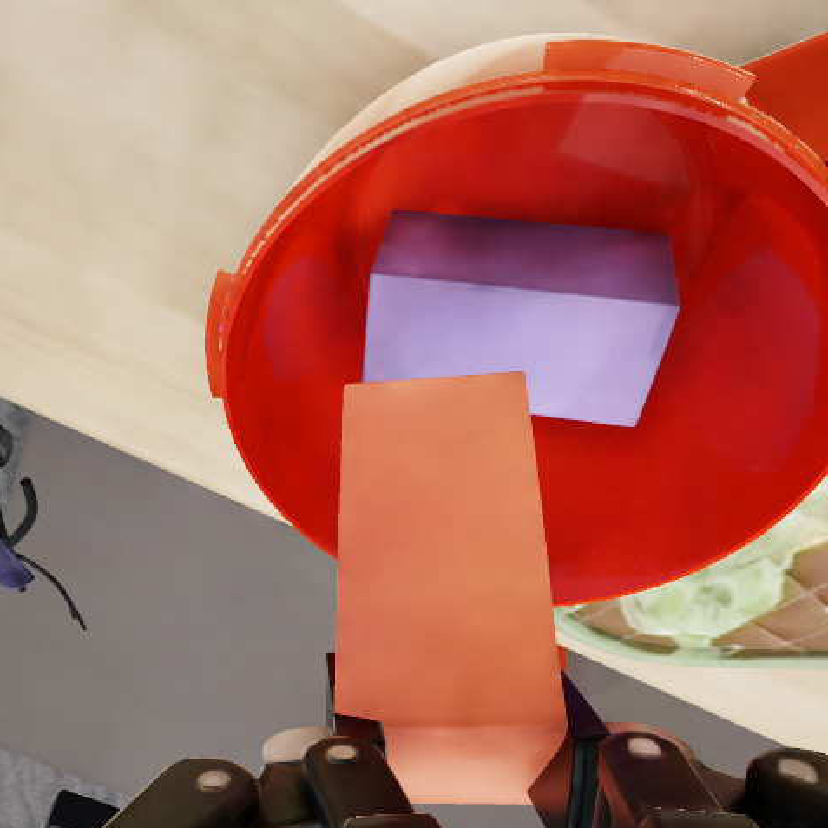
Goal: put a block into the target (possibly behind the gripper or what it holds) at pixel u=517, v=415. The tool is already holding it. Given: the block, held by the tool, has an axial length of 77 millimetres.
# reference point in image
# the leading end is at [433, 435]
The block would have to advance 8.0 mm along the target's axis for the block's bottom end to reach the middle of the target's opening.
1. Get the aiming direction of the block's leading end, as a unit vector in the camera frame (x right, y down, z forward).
[0.07, -0.83, 0.55]
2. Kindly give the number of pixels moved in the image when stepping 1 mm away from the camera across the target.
3.6
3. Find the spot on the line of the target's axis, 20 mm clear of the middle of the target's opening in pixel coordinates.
[517, 476]
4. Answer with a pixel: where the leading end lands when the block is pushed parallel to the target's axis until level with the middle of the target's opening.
[435, 412]
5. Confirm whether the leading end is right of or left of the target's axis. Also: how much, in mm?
Left, 18.1 mm
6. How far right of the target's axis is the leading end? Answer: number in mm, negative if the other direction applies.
-18.1
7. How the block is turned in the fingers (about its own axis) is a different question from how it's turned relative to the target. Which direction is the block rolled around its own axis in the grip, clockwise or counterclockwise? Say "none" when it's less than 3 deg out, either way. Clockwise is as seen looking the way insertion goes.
Counterclockwise
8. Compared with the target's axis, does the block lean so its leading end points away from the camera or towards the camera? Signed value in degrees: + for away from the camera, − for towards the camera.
-8
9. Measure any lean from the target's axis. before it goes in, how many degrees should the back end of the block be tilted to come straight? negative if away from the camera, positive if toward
+8°
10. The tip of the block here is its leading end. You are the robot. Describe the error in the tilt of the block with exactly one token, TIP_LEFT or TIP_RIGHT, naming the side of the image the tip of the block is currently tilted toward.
TIP_LEFT
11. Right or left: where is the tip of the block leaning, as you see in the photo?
left
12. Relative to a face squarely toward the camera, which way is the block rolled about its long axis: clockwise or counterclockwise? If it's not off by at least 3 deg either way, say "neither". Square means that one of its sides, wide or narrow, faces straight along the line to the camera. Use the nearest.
neither
